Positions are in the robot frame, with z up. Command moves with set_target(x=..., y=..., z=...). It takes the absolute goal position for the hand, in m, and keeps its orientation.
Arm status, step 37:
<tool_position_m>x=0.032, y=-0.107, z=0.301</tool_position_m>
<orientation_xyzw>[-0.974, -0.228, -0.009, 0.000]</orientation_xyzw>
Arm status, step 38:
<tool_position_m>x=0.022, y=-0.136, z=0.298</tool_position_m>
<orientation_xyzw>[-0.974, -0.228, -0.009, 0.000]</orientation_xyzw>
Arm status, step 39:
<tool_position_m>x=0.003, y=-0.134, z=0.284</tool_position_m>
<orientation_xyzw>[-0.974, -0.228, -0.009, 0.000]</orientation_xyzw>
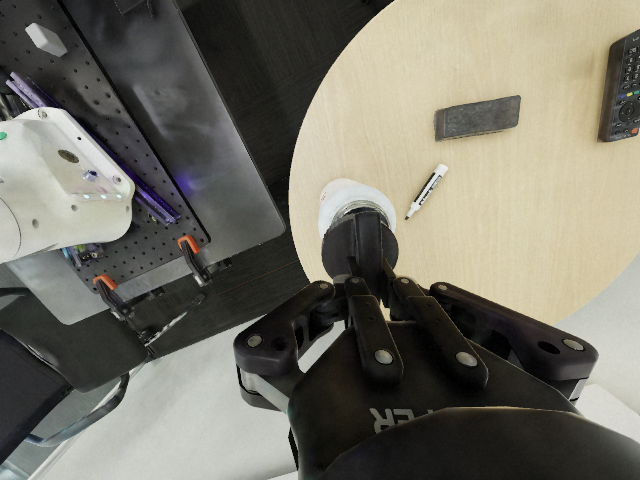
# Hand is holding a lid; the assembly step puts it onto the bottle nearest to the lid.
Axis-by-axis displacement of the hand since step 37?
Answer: x=-0.029, y=-0.027, z=-0.017

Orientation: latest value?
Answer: [-0.974, -0.228, -0.009, 0.000]
